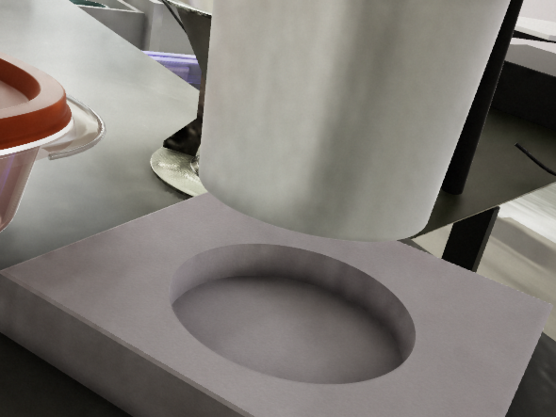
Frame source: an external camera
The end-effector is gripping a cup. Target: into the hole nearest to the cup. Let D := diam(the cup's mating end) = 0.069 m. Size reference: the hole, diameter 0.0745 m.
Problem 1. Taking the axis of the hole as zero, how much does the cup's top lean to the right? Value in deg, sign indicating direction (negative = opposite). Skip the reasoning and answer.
-1
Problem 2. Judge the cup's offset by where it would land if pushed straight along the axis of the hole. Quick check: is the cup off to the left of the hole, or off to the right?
It's off to the left.
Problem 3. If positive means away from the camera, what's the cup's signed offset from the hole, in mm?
+8.6 mm
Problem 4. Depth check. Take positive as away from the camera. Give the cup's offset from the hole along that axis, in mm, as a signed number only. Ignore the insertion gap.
+8.6
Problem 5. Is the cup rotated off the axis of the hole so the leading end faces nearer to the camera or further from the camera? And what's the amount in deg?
4° nearer
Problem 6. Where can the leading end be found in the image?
[312, 196]
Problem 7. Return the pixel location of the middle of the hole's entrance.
[293, 302]
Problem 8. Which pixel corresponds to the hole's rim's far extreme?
[305, 249]
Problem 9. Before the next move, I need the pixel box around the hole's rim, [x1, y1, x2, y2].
[169, 243, 414, 384]
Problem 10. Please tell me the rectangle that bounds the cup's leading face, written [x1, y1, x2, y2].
[198, 159, 425, 244]
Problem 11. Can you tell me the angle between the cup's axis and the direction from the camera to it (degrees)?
73
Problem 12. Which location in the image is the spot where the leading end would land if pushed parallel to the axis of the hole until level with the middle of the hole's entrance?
[291, 287]
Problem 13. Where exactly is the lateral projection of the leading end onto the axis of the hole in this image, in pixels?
[316, 208]
